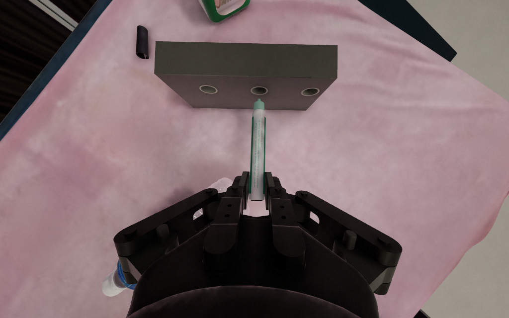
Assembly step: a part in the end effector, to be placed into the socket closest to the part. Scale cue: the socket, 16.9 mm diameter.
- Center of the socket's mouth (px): (259, 90)
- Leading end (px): (259, 98)
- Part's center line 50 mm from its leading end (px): (258, 137)
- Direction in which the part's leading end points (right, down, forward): [0.03, -0.97, 0.24]
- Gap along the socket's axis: 6.9 mm
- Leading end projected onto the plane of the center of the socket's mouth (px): (259, 93)
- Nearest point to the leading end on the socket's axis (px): (259, 96)
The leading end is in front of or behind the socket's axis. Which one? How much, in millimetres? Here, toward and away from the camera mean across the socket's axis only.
Unclear from this view: somewhere between 3.0 mm in front and 8.0 mm behind. I'd look again from closer, or from another side.
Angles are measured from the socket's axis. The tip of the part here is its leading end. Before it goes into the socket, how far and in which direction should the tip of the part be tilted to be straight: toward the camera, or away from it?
13° toward the camera
